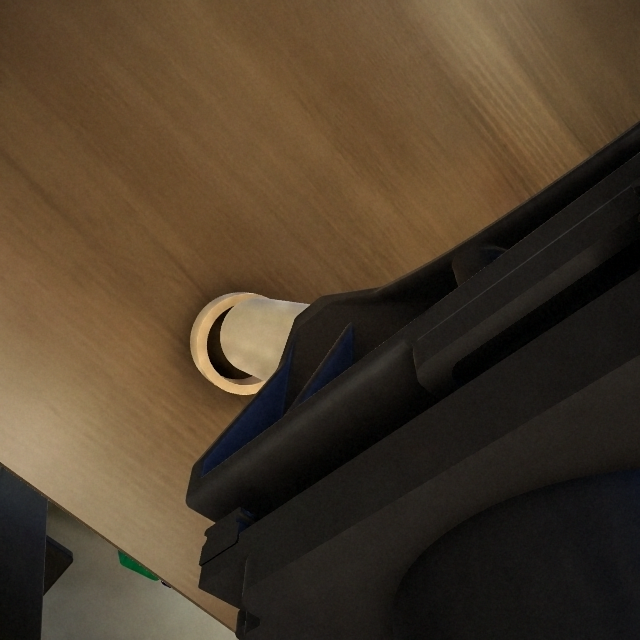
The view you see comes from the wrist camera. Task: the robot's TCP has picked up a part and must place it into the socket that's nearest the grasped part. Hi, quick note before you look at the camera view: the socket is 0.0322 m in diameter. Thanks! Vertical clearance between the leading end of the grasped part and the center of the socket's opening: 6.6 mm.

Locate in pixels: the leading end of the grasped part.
(256, 335)

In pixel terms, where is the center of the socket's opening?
(248, 344)

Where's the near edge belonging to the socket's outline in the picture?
(209, 330)

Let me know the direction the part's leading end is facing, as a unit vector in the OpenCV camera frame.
[-0.44, -0.09, 0.89]

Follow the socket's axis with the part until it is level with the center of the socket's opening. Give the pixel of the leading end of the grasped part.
(251, 333)

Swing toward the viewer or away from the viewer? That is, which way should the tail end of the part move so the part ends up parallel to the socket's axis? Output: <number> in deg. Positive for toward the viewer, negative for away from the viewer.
5

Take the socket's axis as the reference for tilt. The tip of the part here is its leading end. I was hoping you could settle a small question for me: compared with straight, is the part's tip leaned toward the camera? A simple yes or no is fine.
Yes

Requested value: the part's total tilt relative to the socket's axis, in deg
5°
